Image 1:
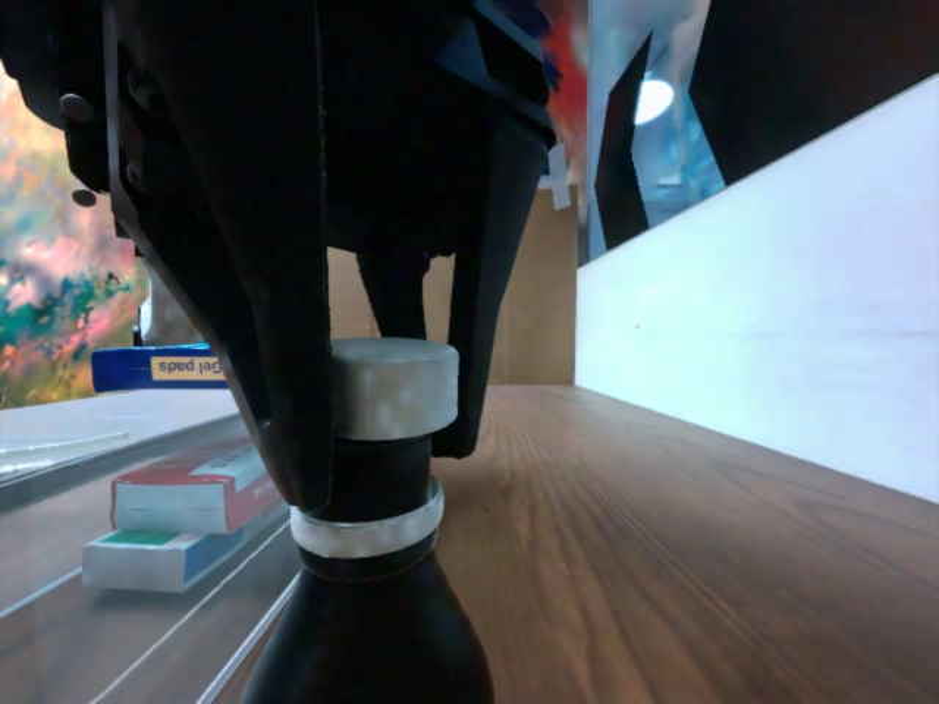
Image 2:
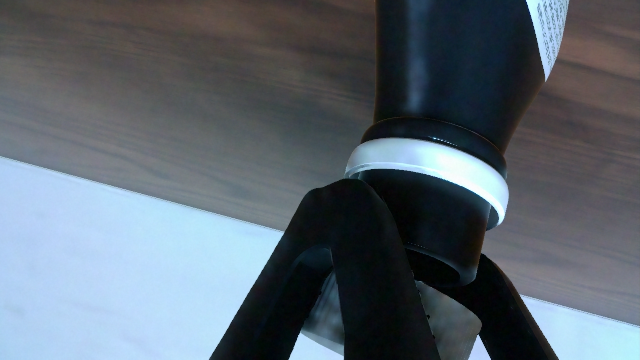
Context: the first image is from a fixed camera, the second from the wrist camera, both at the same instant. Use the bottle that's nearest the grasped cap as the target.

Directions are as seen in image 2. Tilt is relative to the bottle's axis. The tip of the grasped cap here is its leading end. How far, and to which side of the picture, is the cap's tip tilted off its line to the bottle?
7.7° to the right
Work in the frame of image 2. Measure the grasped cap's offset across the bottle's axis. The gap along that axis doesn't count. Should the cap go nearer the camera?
Yes
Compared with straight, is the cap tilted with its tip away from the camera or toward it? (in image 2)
It's tilted with its tip toward the camera.
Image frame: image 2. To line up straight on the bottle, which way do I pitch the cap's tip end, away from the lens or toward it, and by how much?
Away from the lens, 2.2°
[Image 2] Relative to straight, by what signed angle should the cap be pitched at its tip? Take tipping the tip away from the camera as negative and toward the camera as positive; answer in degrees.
-2.2°
